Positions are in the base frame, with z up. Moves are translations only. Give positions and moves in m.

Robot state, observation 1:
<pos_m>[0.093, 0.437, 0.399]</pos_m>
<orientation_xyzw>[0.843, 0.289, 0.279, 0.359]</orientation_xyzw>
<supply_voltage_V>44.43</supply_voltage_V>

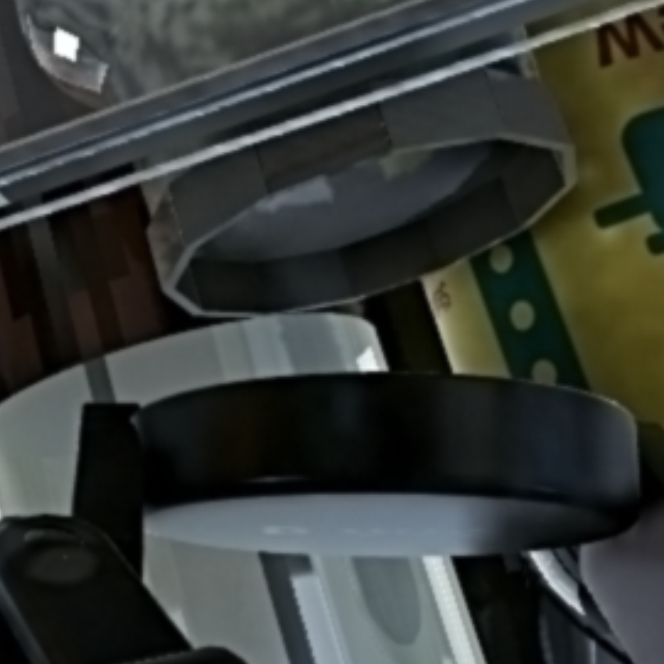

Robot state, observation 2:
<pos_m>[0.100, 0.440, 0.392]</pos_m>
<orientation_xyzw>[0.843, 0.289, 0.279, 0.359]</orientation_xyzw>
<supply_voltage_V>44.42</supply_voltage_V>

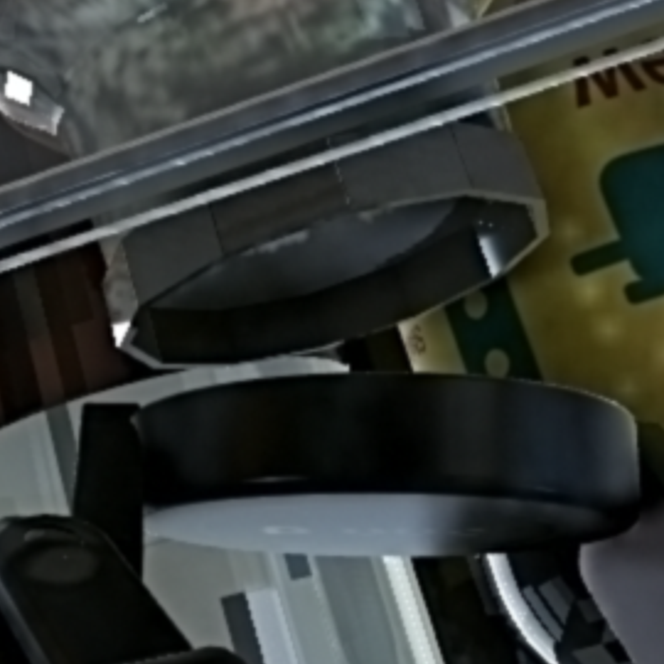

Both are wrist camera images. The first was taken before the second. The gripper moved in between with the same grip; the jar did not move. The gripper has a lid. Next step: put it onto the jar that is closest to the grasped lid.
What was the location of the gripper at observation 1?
[0.093, 0.437, 0.399]
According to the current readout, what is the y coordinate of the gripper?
0.440
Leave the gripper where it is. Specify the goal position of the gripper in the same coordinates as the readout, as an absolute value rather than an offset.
[0.100, 0.440, 0.392]
